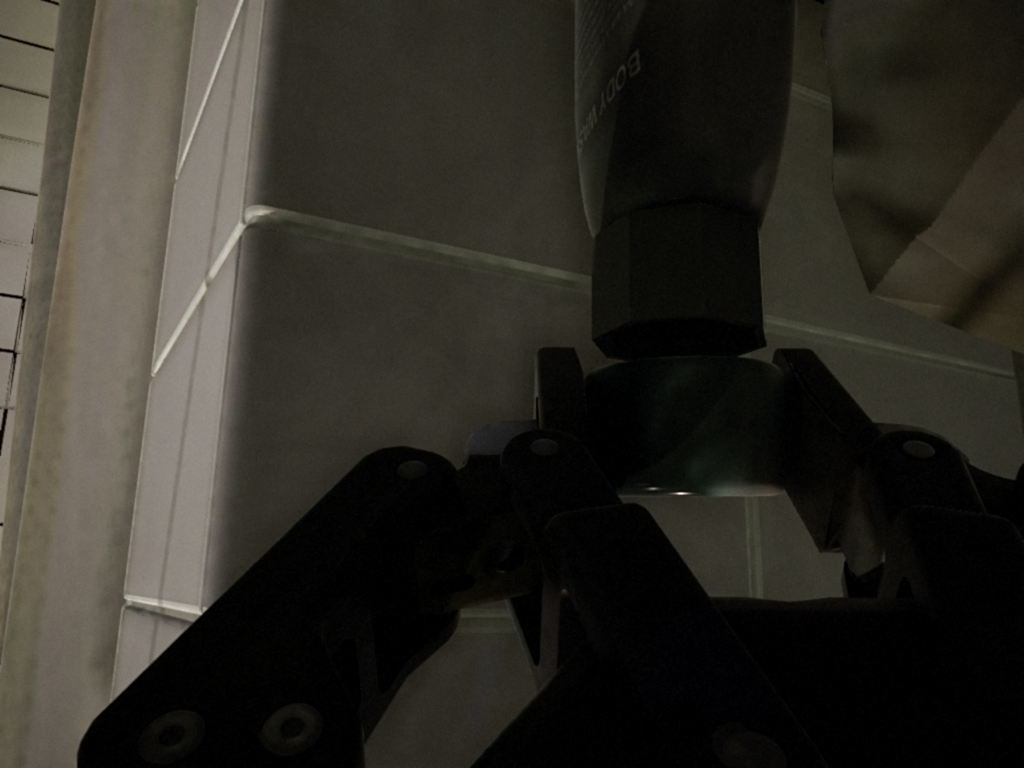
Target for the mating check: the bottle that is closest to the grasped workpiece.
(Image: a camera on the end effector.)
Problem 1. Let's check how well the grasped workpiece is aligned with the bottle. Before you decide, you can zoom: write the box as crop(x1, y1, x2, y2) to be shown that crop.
crop(480, 220, 810, 550)
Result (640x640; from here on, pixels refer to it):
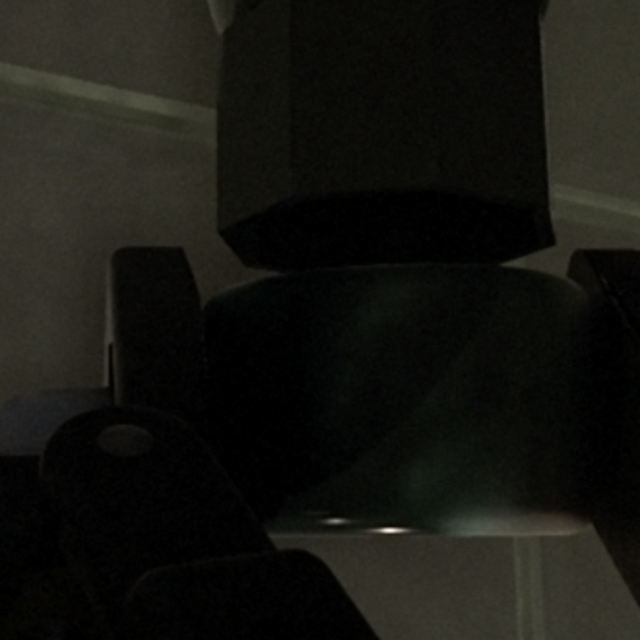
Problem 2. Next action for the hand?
Tilt the grasped workpiece's back end 7° closer to the camera, pivoting on its leading end. Move the grasped workpiece 5.5 mm closer to the camera. Then slide it straight on.
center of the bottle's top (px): (389,239)
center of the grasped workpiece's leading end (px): (390,288)
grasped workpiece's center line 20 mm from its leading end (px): (396,500)
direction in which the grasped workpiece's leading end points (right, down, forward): [0.00, -0.99, 0.11]
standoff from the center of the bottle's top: 3.2 mm
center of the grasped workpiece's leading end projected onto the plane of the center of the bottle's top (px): (389,256)
